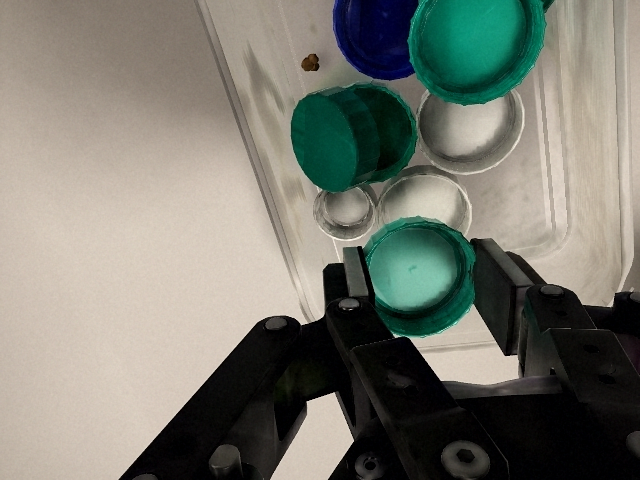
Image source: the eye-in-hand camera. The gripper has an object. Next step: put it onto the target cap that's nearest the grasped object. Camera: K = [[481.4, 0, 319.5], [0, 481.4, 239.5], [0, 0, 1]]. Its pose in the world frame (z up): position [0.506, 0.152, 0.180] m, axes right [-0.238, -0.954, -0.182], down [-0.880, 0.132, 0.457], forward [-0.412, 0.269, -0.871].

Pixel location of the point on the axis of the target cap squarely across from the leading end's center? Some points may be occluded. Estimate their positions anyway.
x=423, y=264
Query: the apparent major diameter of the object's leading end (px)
114 px
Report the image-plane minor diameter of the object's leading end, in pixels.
104 px
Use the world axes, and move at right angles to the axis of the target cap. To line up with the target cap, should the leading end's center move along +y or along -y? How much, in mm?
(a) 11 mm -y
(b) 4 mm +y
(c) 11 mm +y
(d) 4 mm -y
d
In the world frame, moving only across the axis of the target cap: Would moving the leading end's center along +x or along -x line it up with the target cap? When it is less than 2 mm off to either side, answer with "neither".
neither
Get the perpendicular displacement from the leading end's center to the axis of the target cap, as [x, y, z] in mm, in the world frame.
[1.4, -4.0, 0.0]
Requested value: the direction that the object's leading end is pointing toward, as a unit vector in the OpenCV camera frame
[-0.01, -0.28, 0.96]
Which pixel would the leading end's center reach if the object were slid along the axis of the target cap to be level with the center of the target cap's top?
x=413, y=221
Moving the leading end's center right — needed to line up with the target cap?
yes
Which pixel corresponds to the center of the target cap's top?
x=422, y=217
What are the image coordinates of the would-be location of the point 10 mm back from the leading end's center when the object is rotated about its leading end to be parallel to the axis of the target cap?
x=412, y=284
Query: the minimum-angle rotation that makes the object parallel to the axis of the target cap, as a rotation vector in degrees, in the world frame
[-13, -8, 0]
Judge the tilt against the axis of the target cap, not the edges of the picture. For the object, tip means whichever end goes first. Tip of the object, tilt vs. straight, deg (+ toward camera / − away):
-11°
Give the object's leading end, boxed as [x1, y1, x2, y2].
[356, 215, 469, 320]
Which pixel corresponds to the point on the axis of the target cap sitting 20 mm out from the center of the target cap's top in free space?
x=423, y=239
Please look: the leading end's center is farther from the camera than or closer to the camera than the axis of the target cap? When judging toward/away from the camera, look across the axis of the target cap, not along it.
farther
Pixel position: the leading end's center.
x=412, y=269
